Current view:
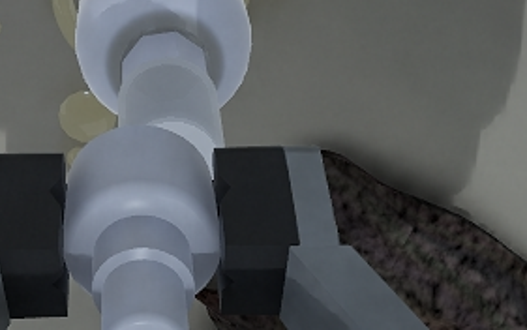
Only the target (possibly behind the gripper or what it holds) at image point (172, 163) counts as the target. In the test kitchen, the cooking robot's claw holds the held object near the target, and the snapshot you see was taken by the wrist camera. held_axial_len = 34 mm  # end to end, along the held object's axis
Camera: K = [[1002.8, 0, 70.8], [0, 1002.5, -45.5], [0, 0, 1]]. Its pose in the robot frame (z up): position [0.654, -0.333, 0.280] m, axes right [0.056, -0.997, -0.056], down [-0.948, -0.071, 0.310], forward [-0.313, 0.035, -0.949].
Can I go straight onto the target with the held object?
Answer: Not yet. Swing the held object's tail end 3 deg nearer to the camera, pivoting on its leading end. Shift the held object 5 mm to the right and 3 mm further from the camera. Then guide it straight on.

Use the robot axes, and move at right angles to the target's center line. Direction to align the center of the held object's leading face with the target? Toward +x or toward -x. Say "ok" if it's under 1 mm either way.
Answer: -x

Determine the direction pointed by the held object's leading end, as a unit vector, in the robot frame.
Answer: [0.05, 0.02, -1.00]

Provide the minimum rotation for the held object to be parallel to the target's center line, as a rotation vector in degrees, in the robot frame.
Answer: [-1, 3, 0]

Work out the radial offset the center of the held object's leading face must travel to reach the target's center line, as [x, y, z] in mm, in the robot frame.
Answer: [-2.3, -5.7, 0.0]

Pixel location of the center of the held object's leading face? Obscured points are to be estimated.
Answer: (139, 188)

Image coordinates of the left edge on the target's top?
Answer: (121, 165)

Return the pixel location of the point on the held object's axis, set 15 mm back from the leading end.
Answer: (141, 251)

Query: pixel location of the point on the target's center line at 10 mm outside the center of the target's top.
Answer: (175, 197)

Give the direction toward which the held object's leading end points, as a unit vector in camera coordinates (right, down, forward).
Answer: [0.04, -0.36, 0.93]

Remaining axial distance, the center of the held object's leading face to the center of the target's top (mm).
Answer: 12 mm

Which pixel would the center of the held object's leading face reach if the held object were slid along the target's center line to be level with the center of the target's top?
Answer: (138, 148)

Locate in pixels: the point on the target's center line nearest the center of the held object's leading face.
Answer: (175, 204)

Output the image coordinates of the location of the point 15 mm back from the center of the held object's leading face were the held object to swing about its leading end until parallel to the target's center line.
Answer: (140, 247)
